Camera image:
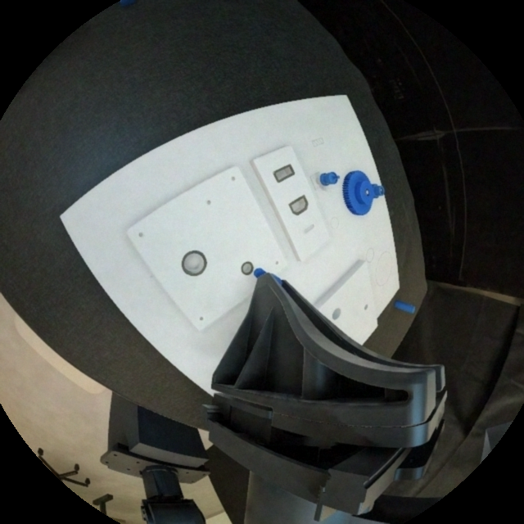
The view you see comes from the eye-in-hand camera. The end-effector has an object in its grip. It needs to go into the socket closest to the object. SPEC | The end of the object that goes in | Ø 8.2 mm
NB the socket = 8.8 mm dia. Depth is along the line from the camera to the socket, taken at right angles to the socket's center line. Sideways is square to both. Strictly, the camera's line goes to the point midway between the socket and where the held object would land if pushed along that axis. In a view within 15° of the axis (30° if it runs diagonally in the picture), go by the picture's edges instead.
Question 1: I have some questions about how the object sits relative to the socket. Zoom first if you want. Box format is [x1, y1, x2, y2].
[190, 220, 290, 320]
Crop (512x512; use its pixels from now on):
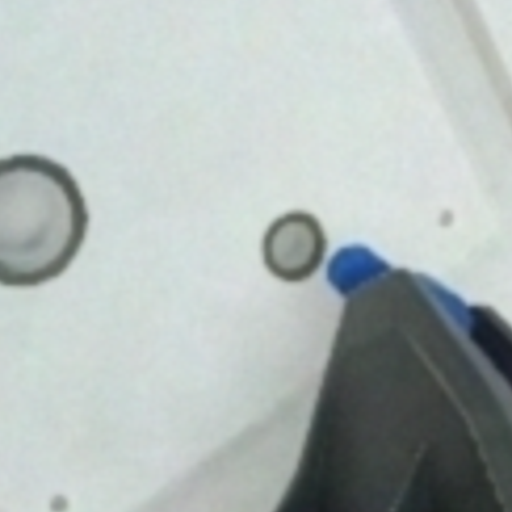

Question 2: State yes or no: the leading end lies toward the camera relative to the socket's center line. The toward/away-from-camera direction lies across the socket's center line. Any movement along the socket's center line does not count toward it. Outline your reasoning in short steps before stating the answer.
Leading end at (350, 267), socket at (294, 246)
Gap along the axis ≈ 26.5 mm
Pushed straight in, it lands at (285, 234)
Its miss has a component of 13.8 px toward the camera
Scale that way ≈ 5.02 px/mm
Offset = 13.8 / 5.02 = 2.7 mm
Final answer: Yes
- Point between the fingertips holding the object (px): (418, 297)
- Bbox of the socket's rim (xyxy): [271, 222, 316, 270]
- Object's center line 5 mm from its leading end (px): (363, 278)
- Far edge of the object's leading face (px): (371, 278)
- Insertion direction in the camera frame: [-0.46, -0.18, 0.87]
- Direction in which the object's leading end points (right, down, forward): [-0.40, -0.28, 0.88]
